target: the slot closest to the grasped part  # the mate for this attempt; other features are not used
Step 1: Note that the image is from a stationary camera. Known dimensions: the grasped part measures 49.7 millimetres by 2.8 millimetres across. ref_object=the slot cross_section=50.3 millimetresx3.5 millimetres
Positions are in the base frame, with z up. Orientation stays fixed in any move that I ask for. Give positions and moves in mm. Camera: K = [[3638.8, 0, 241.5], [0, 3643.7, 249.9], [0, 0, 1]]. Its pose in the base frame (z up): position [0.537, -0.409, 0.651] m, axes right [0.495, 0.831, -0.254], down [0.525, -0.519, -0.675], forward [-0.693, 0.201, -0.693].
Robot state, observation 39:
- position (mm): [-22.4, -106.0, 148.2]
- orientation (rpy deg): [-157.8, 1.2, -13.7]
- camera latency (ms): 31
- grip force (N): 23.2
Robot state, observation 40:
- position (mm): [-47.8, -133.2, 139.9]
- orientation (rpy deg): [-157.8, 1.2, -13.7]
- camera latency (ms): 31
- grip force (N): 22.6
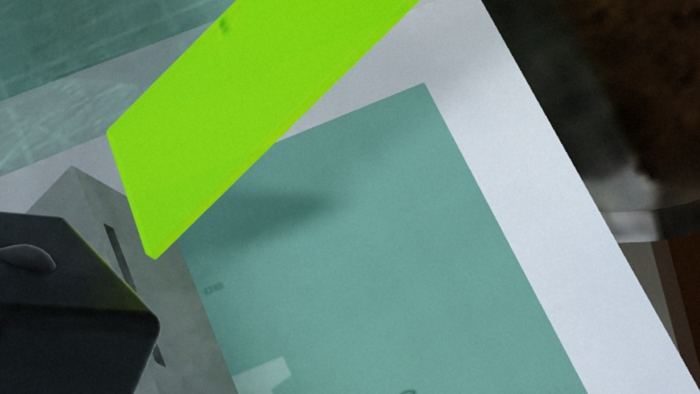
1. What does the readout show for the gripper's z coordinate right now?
139.9 mm
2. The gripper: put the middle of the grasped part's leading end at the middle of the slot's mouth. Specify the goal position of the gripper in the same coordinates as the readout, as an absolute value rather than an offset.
[-23.0, -147.2, 135.7]
